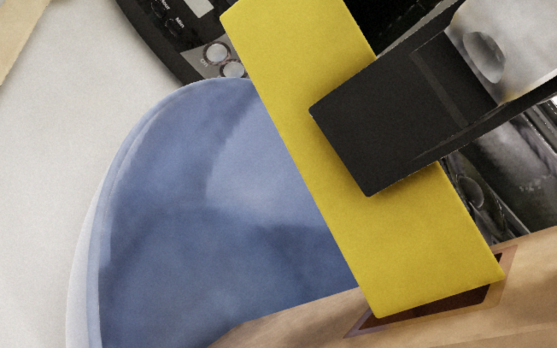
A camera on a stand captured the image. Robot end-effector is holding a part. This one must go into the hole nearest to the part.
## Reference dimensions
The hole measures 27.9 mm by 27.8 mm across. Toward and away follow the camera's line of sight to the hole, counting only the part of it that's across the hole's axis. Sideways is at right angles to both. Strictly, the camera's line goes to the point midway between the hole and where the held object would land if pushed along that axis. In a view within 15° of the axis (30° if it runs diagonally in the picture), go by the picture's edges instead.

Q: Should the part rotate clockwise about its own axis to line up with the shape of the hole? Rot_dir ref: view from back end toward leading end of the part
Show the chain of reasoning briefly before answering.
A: Across its leading end, its midline runs from [382, 299] to [496, 261]
Matched to the hole, that would run from [385, 294] to [496, 267]
So it's rolled about 17° anticlockwise
Final answer: Yes

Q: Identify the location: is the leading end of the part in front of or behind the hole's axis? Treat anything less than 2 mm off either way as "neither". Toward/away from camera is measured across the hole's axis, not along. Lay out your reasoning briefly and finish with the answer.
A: Leading end at [435, 281], hole at [430, 290]
Gap along the axis ≈ 1.5 mm
Pushed straight in, it lands at [439, 287]
Its miss has a component of 0.2 px toward the viewer
Scale that way ≈ 1.33 px/mm
Offset = 0.2 / 1.33 = 0.2 mm
Final answer: neither

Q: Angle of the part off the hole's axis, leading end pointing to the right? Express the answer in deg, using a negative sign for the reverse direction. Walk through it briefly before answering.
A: Leading end at [435, 281]
50 mm back along its center line: [333, 98]
If it were straight, that would be at [327, 101]
The difference has a component of 6.0 px to the right
At about 4.15 px/mm, that's 6.0 / 4.15 = 1.4 mm
Its back end leans asin(1.4 / 50) = 2° that way, so its leading end points to the left
Final answer: -2
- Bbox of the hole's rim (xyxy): [357, 251, 503, 330]
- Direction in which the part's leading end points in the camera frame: [0.43, 0.89, -0.16]
